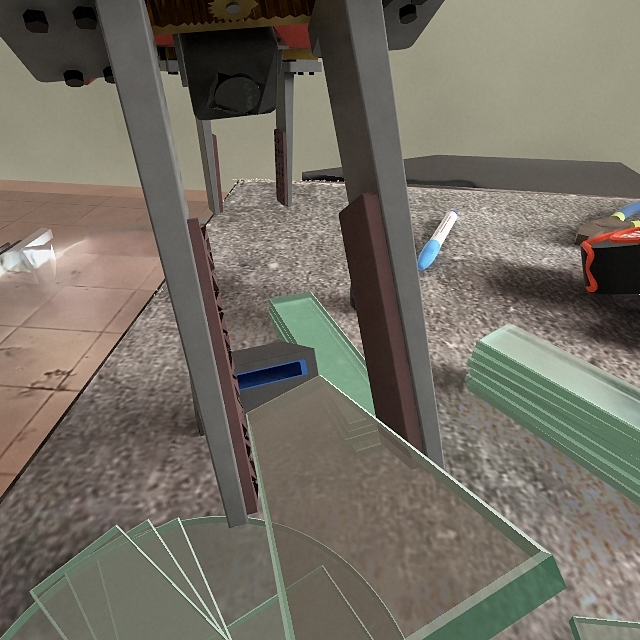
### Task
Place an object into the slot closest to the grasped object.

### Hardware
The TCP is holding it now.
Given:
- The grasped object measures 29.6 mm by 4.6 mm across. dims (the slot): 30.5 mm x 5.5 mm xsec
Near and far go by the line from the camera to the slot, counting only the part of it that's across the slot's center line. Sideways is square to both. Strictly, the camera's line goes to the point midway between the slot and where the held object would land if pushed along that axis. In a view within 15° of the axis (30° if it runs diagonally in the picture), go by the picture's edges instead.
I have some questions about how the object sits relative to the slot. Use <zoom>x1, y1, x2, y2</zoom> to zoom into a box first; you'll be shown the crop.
<zoom>170, 250, 520, 600</zoom>
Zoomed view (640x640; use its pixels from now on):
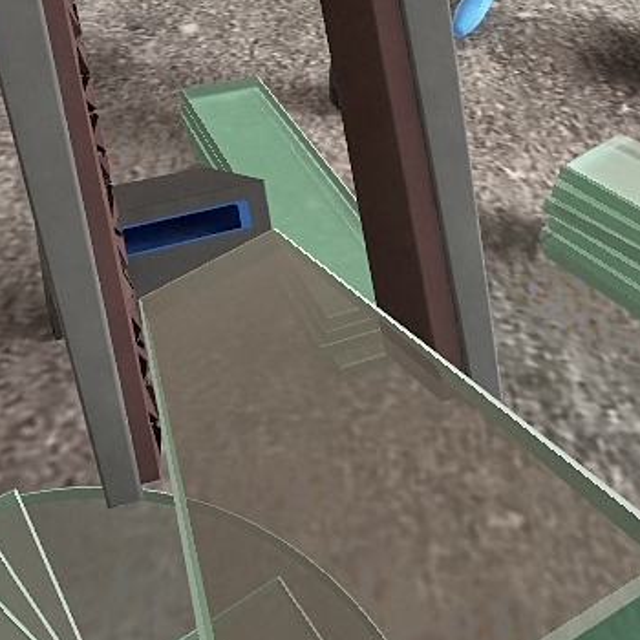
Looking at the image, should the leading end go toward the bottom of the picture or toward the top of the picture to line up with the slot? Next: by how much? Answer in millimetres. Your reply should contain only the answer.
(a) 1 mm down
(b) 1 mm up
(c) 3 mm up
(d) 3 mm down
c
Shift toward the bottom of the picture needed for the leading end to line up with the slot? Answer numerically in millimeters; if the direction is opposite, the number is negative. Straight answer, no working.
-3
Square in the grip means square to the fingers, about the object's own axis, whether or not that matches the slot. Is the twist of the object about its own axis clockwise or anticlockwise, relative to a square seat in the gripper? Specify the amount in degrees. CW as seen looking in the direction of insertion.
Anticlockwise, 15°
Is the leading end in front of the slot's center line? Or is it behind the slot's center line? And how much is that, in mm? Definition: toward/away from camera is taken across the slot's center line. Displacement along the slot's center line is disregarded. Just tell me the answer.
Behind, 5 mm
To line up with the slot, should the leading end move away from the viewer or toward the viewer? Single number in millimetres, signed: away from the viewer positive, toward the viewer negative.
-5
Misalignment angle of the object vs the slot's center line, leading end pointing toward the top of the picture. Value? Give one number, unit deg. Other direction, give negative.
6
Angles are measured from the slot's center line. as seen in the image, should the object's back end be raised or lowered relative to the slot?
it should be raised.
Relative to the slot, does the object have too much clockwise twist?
No.
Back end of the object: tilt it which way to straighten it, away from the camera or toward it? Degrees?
Away from the camera, 7°
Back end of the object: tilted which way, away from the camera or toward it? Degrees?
Toward the camera, 7°
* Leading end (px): (212, 272)
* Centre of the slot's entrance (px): (173, 230)
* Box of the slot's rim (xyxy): [100, 203, 241, 260]
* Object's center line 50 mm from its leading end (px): (259, 348)
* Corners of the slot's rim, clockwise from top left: (100, 234), (237, 203), (241, 227), (105, 260)
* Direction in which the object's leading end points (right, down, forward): [-0.20, -0.04, 0.98]
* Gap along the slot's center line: 21 mm
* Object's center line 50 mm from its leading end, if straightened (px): (316, 336)
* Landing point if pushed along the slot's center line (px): (184, 255)
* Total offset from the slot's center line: 6 mm
